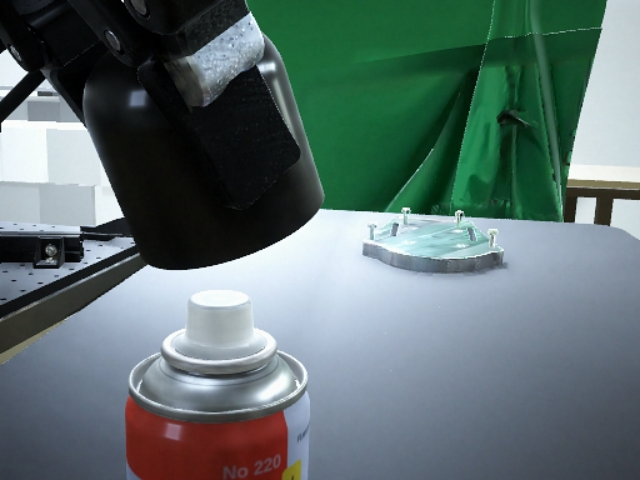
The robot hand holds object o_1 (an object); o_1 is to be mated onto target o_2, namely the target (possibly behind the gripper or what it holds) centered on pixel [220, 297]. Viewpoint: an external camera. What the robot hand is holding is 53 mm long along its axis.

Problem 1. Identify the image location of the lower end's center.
[232, 220]

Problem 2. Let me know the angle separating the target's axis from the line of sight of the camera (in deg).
73°

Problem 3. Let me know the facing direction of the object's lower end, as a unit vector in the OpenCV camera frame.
[0.27, 0.87, 0.41]

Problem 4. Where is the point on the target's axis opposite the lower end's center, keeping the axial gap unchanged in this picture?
[220, 221]

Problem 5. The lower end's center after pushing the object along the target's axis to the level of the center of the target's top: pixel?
[231, 297]

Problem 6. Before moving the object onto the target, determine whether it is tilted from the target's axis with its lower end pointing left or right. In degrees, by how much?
right, 19°

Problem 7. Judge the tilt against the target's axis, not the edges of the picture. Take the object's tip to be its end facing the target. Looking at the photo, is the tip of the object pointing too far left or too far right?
It's pointing too far right.

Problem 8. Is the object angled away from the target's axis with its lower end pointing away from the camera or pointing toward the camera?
away

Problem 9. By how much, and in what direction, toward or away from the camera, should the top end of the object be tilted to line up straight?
11° away from the camera
